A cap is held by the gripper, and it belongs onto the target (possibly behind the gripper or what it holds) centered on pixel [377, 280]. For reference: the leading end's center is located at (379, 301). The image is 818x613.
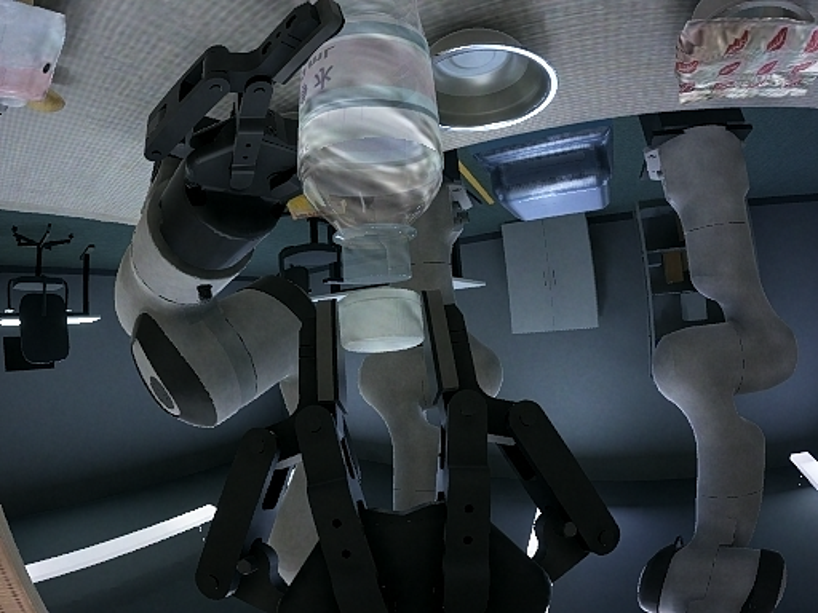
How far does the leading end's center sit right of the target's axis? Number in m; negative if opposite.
-0.0001
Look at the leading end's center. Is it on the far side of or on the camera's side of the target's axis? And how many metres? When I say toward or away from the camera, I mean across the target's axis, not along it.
Hard to tell from this view: somewhere between 0.0030 m to the camera's side and 0.0180 m to the far side. I'd look again from closer, or from another side.
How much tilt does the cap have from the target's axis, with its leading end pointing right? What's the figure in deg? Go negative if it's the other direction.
0
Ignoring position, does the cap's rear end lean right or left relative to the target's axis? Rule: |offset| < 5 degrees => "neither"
neither
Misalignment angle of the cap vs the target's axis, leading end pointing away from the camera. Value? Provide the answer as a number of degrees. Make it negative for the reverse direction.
14
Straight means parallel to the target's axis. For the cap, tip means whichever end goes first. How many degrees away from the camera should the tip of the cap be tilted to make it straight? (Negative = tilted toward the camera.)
-14°
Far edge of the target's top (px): (378, 284)
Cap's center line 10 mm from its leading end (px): (381, 328)
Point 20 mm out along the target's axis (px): (382, 334)
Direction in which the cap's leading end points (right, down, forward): [-0.10, -0.96, 0.27]
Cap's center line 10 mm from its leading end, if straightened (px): (381, 329)
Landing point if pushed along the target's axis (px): (377, 280)
